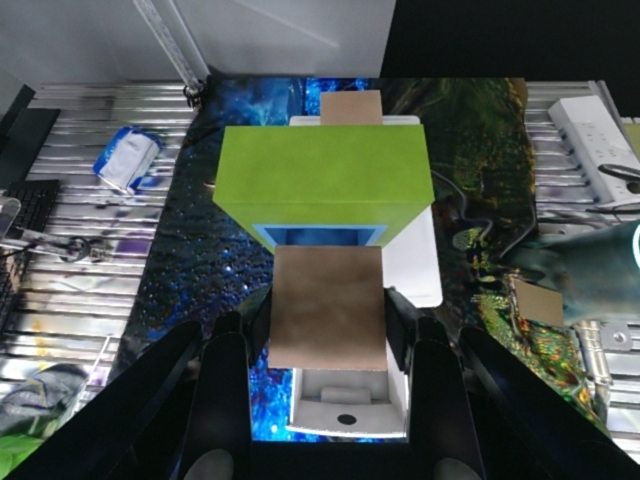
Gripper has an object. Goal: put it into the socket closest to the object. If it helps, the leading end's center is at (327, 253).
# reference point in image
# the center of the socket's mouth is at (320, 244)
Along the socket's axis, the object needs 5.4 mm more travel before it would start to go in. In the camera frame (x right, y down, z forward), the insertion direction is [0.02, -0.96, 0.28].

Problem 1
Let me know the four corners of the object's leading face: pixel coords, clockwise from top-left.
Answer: (274, 244), (381, 245), (362, 259), (292, 258)

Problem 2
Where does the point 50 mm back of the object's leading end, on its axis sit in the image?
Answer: (326, 334)

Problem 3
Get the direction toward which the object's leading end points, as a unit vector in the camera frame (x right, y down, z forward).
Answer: [0.01, -0.98, 0.21]

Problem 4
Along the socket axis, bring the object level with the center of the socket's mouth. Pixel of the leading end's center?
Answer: (327, 245)

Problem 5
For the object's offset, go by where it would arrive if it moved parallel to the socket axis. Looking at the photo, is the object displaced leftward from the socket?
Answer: No

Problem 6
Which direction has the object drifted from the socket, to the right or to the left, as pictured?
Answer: It has drifted to the right.

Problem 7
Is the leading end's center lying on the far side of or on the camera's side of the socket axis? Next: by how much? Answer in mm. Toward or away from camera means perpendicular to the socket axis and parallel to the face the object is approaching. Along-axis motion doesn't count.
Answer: Hard to tell from this view: somewhere between 4.0 mm to the camera's side and 7.0 mm to the far side. A closer look or another angle would help.

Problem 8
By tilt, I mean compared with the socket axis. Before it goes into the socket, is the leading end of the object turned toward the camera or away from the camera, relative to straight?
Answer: toward

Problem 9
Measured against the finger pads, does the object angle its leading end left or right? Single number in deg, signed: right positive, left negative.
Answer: 0

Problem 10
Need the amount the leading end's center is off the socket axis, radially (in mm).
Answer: 5.5 mm
